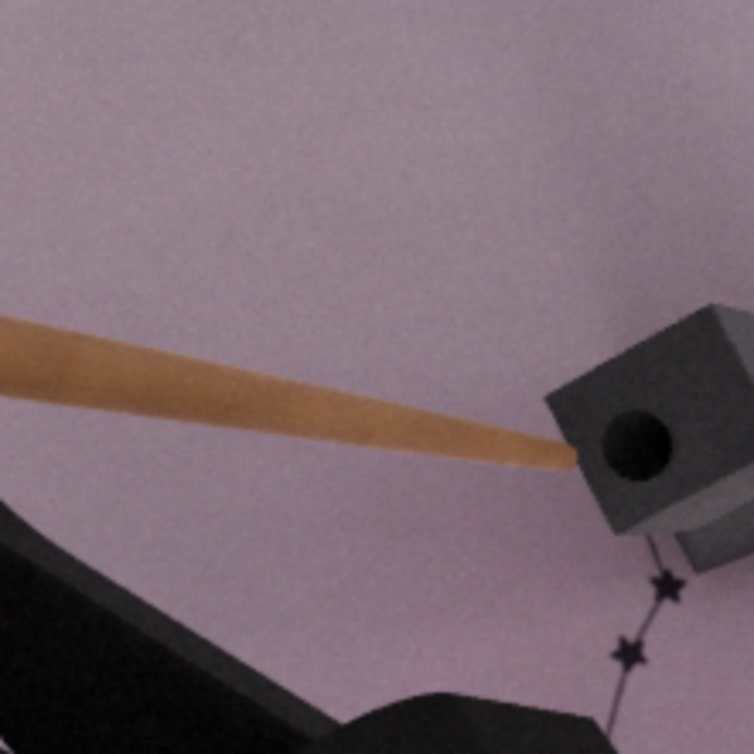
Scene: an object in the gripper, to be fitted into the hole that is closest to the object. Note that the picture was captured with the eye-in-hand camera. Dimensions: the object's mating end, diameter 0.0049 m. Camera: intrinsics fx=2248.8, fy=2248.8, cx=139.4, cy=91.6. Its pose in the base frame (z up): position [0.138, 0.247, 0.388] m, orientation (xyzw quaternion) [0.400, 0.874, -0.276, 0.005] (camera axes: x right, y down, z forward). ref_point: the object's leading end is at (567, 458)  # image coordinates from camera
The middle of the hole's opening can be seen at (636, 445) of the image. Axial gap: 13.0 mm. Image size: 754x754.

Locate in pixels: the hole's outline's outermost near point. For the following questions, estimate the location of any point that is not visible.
(672, 446)
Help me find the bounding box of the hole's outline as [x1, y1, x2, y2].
[602, 410, 671, 481]
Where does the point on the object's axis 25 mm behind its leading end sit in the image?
(501, 446)
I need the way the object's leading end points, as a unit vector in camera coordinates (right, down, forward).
[0.51, 0.20, 0.84]
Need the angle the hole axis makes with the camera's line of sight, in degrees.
17
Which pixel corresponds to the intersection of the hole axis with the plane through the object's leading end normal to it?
(609, 444)
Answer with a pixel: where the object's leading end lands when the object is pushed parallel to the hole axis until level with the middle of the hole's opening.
(596, 458)
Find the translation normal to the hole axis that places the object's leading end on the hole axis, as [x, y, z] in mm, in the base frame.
[-4.7, 3.8, 2.1]
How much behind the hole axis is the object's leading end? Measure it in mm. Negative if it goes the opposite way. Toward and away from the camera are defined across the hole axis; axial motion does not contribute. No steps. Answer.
6.1
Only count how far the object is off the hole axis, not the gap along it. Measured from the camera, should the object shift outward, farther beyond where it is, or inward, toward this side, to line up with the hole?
Inward
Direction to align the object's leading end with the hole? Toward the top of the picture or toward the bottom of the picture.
up
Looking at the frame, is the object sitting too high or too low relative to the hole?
Too low
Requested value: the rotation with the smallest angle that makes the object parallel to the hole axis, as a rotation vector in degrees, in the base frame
[-3, 2, 1]
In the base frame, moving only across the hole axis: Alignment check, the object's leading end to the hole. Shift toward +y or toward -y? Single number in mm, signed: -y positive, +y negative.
-3.8
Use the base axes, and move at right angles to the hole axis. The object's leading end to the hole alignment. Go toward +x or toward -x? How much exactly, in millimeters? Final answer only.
4.7 mm -x
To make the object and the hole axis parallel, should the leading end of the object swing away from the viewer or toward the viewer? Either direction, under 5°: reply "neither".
neither
